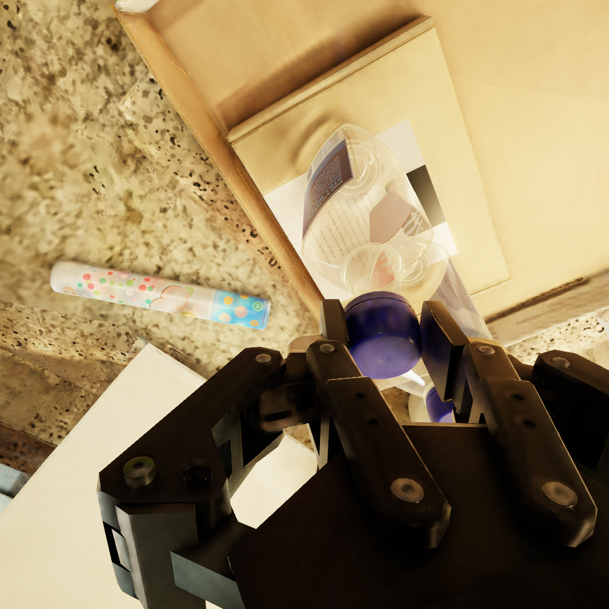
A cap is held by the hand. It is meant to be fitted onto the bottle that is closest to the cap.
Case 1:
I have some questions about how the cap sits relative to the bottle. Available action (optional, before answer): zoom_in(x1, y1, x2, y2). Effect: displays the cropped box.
zoom_in(290, 210, 460, 380)
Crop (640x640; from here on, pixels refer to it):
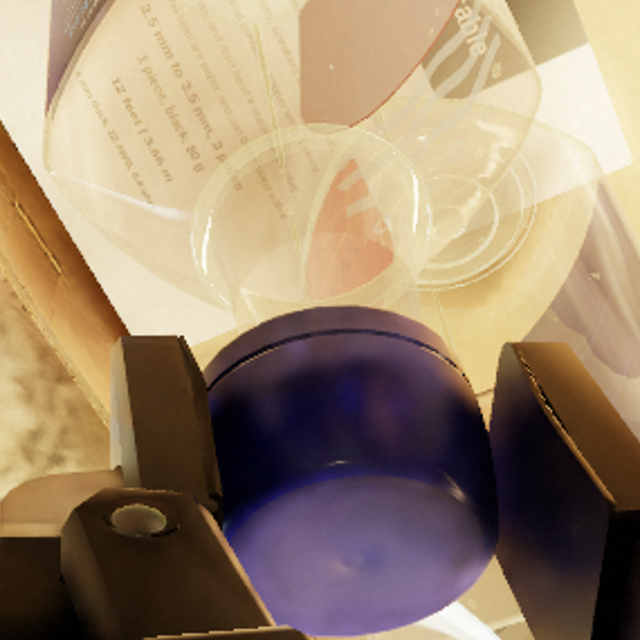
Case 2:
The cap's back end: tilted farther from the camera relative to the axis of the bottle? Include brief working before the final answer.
Leading end at [326, 401]
20 mm back along its center line: [351, 546]
If it were straight, that would be at [349, 523]
The difference has a component of 24.7 px farther from the camera
At about 7.56 px/mm, that's 24.7 / 7.56 = 3.3 mm
Its back end leans asin(3.3 / 20) = 9° that way, so its leading end points closer to the camera
Answer: yes
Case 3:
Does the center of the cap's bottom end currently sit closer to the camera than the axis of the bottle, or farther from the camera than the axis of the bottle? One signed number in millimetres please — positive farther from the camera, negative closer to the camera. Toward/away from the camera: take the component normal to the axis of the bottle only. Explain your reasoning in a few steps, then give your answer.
Leading end at [326, 401], bottle at [326, 312]
Gap along the axis ≈ 27.1 mm
Pushed straight on, it lands at [301, 267]
Its miss has a component of 49.5 px closer to the camera
Scale that way ≈ 6.77 px/mm
Offset = 49.5 / 6.77 = 7.3 mm
Answer: -7.3
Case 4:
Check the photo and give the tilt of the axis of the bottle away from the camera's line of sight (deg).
35
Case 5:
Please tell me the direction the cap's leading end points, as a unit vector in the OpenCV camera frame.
[0.00, -0.70, 0.71]
